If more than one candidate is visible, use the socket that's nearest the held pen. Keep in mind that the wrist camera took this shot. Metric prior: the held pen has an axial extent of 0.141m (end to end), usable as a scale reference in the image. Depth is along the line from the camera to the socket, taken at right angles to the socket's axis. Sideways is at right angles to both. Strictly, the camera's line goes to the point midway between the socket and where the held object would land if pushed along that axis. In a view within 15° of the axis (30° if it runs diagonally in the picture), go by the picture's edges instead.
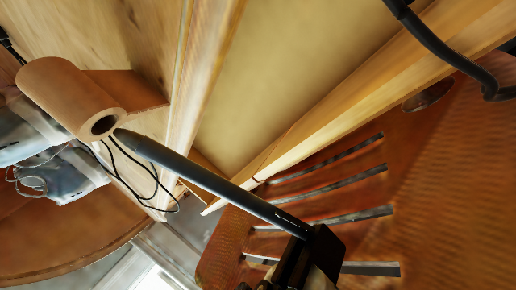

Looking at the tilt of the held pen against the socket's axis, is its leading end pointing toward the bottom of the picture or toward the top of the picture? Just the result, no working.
down
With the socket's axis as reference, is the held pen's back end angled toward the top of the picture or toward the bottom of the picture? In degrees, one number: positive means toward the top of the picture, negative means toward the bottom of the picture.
14
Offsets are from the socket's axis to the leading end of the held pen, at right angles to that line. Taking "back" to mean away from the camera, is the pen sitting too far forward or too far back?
too far back
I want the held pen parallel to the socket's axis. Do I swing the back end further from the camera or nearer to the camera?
nearer
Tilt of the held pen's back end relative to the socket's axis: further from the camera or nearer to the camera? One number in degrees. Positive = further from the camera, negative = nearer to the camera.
7
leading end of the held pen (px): [114, 130]
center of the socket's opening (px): [104, 125]
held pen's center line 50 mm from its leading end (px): [210, 181]
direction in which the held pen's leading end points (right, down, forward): [-0.81, -0.52, -0.26]
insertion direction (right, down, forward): [-0.74, -0.67, -0.06]
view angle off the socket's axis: 62°
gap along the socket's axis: 2 mm
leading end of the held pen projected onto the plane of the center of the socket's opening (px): [110, 126]
